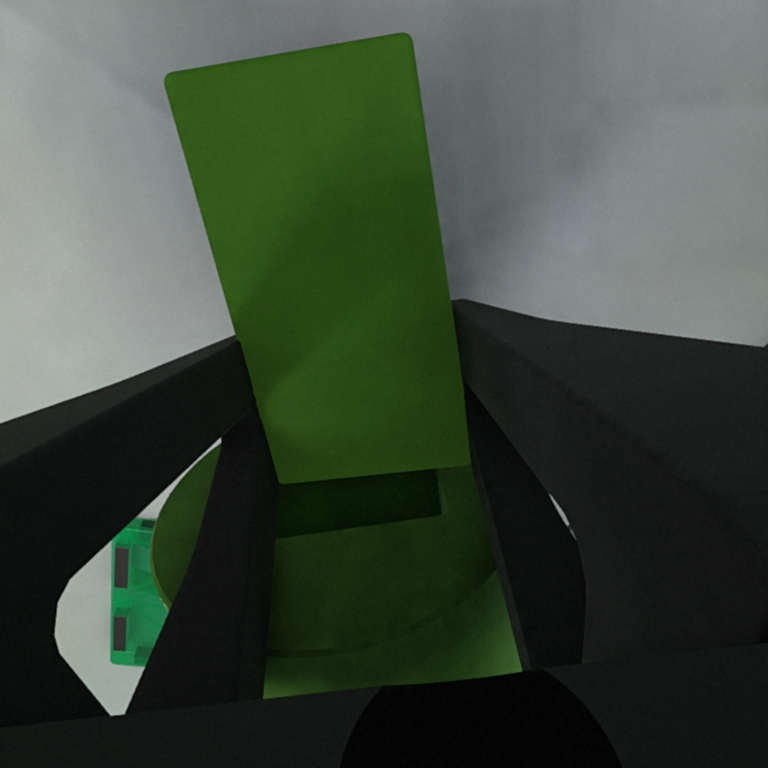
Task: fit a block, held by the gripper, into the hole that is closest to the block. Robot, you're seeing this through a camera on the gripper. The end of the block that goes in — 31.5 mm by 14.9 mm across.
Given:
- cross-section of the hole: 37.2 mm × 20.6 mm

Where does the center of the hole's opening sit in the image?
[335, 489]

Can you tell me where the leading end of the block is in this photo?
[376, 450]

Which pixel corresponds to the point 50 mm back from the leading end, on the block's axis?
[323, 123]

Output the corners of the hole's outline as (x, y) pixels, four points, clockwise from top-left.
[241, 468], [432, 440], [448, 514], [221, 547]

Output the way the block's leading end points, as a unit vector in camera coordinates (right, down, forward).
[0.13, 0.90, 0.42]

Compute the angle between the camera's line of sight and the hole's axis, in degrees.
51 deg

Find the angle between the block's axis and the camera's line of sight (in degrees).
59 deg

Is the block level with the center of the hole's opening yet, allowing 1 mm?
No

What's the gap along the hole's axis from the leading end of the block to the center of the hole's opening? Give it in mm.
8.8 mm

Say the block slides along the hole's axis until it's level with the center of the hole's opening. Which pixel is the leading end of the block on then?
[383, 491]

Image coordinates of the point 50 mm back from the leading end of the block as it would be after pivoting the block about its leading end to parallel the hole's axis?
[317, 126]

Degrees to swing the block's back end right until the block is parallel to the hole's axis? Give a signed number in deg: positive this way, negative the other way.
-1

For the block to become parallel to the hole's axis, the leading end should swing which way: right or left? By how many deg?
Right, 1 deg

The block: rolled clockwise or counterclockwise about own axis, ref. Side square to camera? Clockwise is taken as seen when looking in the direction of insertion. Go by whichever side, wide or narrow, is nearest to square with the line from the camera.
Clockwise

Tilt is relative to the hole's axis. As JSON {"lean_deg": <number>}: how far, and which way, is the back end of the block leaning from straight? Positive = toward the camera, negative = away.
{"lean_deg": -5}

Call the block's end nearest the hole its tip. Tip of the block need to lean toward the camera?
No

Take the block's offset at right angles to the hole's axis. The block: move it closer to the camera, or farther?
Farther

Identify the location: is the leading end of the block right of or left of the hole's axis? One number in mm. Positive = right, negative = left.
8.1

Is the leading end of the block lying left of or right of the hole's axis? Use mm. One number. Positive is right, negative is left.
8.1

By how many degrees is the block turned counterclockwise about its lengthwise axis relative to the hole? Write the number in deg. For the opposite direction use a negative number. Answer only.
-3

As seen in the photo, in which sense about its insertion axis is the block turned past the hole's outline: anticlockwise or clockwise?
clockwise

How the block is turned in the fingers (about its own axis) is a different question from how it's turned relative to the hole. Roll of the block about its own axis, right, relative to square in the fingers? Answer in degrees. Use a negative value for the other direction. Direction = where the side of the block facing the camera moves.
-1

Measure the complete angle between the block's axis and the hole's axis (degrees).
5 deg
